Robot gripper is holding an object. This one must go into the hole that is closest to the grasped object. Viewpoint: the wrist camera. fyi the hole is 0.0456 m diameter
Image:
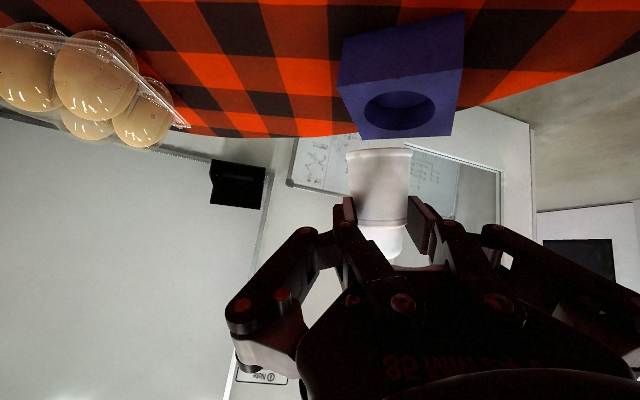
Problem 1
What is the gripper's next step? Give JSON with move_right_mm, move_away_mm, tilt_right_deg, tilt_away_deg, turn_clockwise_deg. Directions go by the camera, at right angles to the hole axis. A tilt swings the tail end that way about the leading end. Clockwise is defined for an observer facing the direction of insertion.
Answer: {"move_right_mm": 10.2, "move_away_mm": -3.5, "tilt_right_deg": -6, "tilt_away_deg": -19, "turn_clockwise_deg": 0}
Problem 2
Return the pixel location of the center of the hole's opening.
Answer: (397, 113)
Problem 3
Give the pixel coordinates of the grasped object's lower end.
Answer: (378, 151)
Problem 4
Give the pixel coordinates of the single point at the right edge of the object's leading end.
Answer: (412, 149)
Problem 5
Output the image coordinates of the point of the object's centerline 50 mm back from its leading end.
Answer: (378, 225)
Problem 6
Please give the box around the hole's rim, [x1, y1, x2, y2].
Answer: [363, 90, 435, 130]
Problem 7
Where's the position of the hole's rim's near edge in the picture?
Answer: (401, 90)
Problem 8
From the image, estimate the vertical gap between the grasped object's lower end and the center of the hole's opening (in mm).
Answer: 26.8 mm
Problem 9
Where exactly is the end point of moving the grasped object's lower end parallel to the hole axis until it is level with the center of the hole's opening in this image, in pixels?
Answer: (382, 115)
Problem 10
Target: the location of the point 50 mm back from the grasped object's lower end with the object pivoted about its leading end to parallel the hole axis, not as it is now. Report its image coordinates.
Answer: (369, 225)
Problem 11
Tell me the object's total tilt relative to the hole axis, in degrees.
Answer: 20°
